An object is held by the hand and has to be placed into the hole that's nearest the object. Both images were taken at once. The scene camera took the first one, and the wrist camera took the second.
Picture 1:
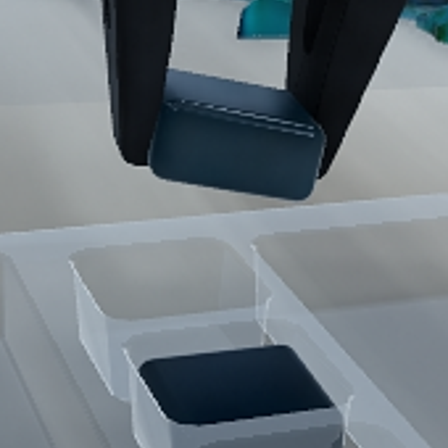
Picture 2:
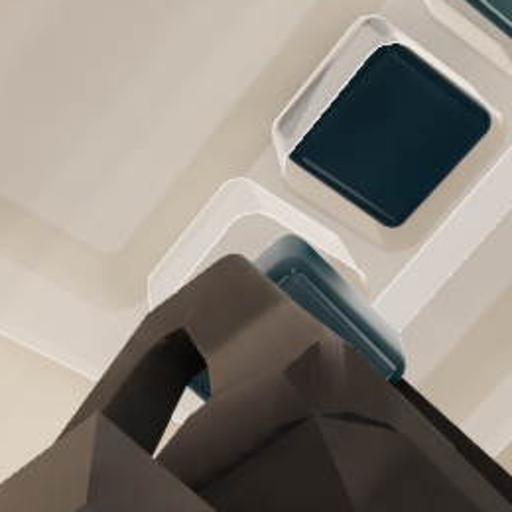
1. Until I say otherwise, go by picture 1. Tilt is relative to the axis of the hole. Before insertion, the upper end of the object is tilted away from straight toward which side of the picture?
Right
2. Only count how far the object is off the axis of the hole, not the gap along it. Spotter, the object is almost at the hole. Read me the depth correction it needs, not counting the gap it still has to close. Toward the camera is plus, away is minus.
-4.0 mm
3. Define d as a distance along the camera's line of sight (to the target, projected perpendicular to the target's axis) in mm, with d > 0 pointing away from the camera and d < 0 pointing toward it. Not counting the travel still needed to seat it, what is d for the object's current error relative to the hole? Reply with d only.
-4.0
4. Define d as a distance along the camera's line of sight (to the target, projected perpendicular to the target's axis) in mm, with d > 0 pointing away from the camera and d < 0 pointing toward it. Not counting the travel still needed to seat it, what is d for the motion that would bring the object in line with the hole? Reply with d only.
4.0
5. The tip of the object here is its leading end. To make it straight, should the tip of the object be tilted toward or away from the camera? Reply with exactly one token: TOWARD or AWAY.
AWAY
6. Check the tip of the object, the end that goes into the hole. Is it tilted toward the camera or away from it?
Toward the camera
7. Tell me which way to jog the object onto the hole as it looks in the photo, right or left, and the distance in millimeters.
Left, 6.0 millimeters
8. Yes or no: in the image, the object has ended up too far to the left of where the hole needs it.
No
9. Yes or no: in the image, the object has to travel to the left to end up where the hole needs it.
Yes
